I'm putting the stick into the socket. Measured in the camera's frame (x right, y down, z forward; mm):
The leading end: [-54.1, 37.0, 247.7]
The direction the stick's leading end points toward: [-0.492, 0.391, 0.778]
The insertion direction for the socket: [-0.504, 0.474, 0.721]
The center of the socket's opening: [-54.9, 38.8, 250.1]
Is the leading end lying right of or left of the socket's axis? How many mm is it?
Left, 0.8 mm
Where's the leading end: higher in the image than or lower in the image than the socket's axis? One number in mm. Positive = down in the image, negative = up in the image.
-0.2
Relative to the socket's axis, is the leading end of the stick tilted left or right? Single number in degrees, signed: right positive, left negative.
+1
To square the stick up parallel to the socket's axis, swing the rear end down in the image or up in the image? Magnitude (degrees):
Up, 6°
